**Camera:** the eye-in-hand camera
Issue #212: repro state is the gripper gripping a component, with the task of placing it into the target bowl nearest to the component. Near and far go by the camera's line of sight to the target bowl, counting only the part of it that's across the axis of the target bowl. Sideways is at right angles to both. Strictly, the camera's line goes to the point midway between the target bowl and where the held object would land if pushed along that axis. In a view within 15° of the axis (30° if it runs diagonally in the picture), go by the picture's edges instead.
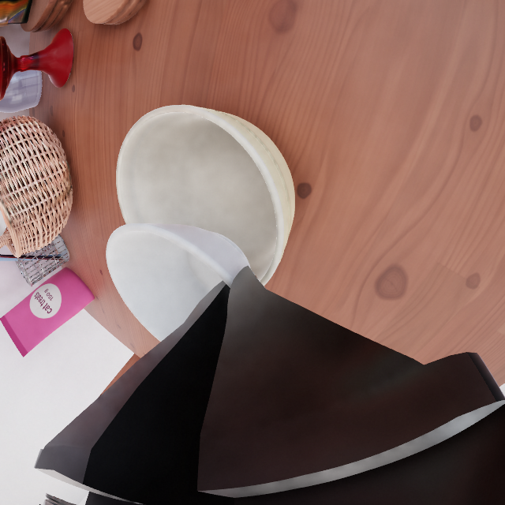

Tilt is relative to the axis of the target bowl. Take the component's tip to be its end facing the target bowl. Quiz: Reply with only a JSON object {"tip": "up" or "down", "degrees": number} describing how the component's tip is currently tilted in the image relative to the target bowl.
{"tip": "up", "degrees": 3.8}
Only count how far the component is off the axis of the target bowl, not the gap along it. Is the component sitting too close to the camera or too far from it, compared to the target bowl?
Too close
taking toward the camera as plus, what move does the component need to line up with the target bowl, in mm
-2.3 mm
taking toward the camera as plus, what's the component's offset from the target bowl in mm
+2.3 mm
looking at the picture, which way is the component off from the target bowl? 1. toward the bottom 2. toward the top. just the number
1
